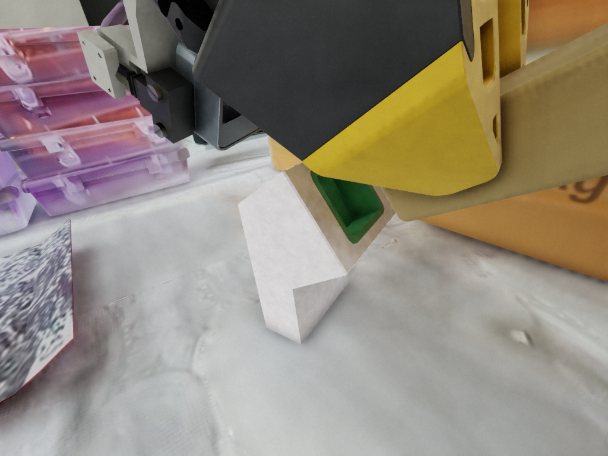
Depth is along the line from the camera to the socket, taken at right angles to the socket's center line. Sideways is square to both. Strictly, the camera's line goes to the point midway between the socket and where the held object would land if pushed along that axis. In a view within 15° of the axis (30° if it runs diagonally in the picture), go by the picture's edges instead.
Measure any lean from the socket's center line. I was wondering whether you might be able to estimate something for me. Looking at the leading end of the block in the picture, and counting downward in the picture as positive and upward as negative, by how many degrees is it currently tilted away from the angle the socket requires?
-4.8°
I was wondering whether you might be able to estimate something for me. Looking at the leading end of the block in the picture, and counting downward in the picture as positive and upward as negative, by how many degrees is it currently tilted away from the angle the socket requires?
-4.8°
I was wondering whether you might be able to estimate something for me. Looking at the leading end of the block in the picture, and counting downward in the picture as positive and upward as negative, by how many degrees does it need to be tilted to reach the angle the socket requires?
+4.8°
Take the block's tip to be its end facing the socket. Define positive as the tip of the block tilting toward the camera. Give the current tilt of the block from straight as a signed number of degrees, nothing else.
-6.4
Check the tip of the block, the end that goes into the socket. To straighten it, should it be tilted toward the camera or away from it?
Toward the camera
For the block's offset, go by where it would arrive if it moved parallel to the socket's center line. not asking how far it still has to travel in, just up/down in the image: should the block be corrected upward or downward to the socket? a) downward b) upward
b
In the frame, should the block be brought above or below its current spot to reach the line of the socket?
Above
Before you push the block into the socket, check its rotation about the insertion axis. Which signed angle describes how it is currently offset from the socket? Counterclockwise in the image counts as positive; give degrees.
+7.2°
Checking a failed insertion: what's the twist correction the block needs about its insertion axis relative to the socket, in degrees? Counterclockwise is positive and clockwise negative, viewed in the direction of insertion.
-7.2°
